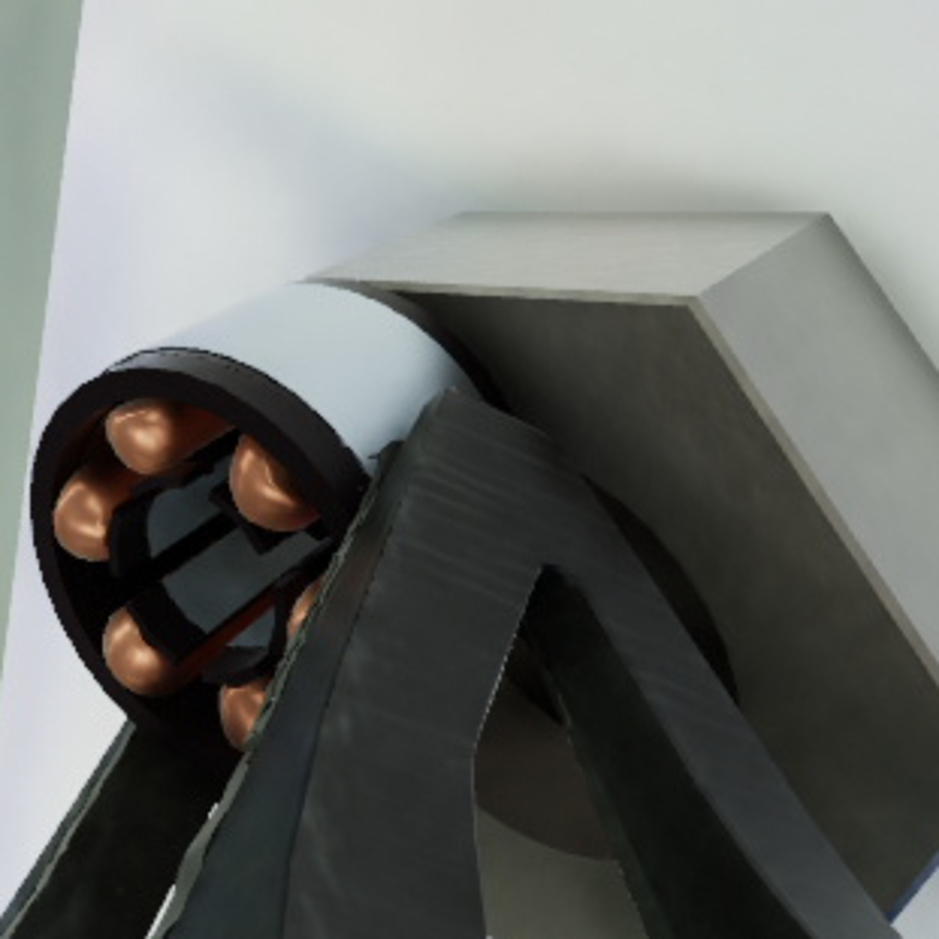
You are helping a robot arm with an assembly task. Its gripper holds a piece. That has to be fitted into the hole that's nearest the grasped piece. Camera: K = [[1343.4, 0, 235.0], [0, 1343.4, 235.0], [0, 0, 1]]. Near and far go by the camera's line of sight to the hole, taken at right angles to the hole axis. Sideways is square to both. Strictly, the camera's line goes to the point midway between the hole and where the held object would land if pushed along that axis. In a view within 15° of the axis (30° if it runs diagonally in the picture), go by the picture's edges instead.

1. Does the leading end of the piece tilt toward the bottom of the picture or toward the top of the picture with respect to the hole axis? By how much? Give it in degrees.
4° up
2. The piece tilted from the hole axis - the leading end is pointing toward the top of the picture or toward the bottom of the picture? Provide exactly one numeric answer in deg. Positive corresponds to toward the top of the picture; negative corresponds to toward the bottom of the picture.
4
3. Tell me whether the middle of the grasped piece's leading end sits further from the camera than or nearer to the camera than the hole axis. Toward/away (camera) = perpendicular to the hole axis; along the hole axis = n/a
further
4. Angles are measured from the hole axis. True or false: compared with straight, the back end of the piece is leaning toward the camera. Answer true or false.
true
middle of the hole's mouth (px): (522, 650)
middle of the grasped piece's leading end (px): (355, 461)
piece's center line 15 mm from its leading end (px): (259, 531)
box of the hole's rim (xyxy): [348, 439, 739, 860]
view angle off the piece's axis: 41°
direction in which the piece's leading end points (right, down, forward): [0.59, -0.26, 0.76]
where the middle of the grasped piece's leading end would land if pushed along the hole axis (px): (369, 453)
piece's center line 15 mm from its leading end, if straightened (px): (243, 527)
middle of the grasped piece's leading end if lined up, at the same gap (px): (509, 662)
